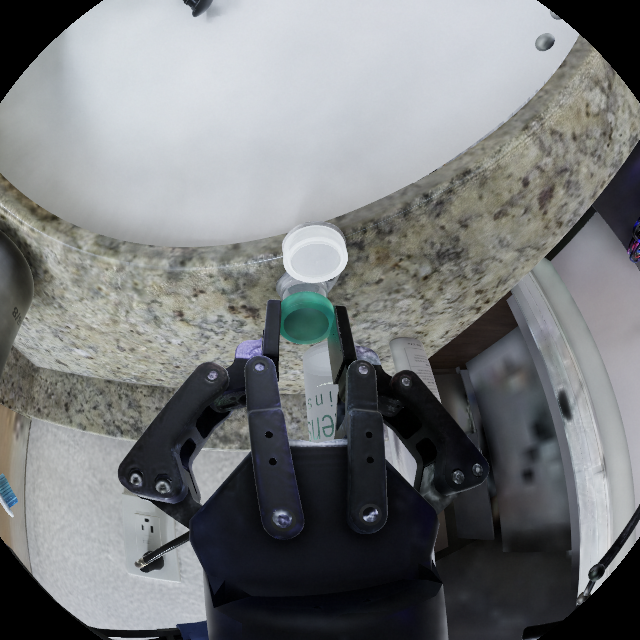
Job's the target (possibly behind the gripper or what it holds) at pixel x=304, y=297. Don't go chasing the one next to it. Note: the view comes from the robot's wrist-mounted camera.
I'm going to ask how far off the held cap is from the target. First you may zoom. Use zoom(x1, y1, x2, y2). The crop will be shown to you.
zoom(240, 250, 340, 350)
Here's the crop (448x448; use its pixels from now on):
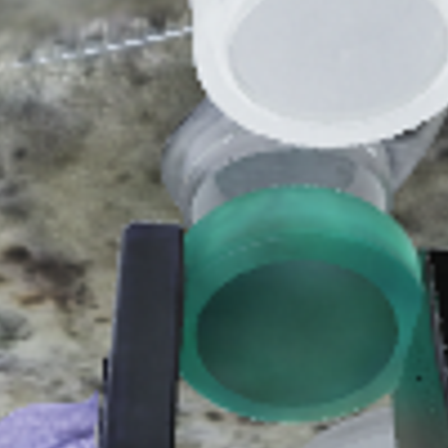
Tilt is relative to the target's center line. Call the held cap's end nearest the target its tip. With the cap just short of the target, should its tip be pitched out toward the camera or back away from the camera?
Out toward the camera
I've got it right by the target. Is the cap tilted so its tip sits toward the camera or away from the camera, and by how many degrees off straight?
Tip away from the camera, 15°
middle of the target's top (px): [288, 213]
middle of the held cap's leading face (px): [294, 286]
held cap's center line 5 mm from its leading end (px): [295, 313]
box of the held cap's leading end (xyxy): [167, 183, 420, 375]
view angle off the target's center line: 52 degrees
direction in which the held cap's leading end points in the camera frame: [-0.08, -0.68, 0.73]
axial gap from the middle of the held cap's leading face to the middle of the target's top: 1.12 cm
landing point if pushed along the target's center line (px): [288, 212]
